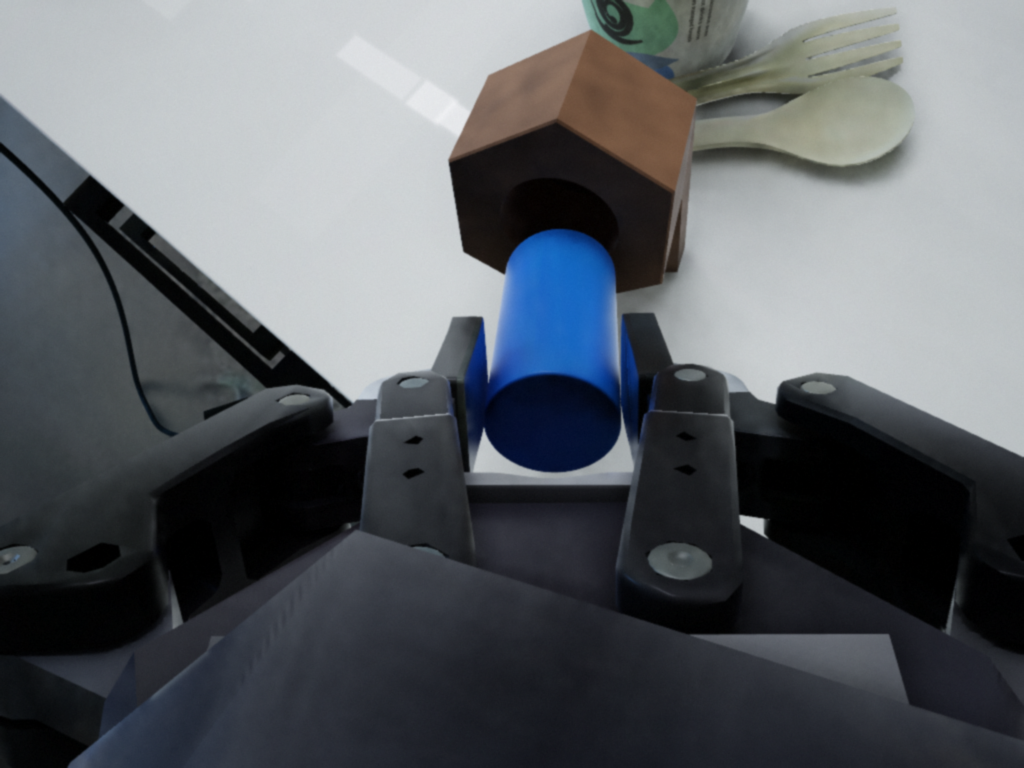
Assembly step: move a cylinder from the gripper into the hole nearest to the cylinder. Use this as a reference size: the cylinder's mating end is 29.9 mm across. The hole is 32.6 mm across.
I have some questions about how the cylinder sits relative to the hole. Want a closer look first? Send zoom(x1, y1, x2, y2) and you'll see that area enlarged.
zoom(290, 40, 810, 560)
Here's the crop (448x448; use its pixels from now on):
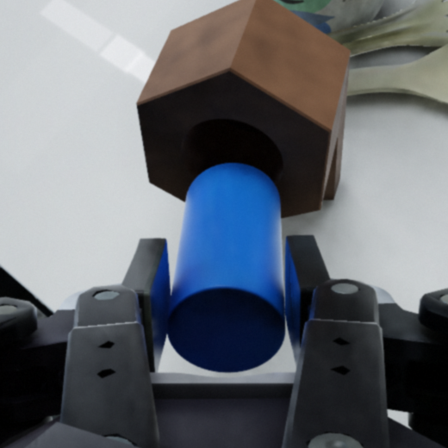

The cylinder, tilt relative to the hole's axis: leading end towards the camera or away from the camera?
Away

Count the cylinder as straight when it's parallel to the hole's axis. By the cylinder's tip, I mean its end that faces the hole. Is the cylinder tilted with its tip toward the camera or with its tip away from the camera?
It's tilted 18° with its tip away from the camera.

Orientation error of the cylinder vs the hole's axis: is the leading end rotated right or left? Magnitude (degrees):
8 degrees left

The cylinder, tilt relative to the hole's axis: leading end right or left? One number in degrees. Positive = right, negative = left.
-8

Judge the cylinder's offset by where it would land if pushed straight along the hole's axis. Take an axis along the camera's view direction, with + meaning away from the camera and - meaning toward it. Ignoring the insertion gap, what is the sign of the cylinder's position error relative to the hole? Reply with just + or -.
+
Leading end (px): (232, 203)
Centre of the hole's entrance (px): (231, 160)
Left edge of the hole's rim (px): (181, 143)
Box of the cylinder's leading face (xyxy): [185, 162, 280, 242]
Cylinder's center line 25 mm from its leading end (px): (230, 250)
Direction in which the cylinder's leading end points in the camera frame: [0.07, -0.64, 0.76]
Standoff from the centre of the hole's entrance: 8.9 mm
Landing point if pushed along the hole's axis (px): (239, 183)
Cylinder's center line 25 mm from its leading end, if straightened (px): (212, 265)
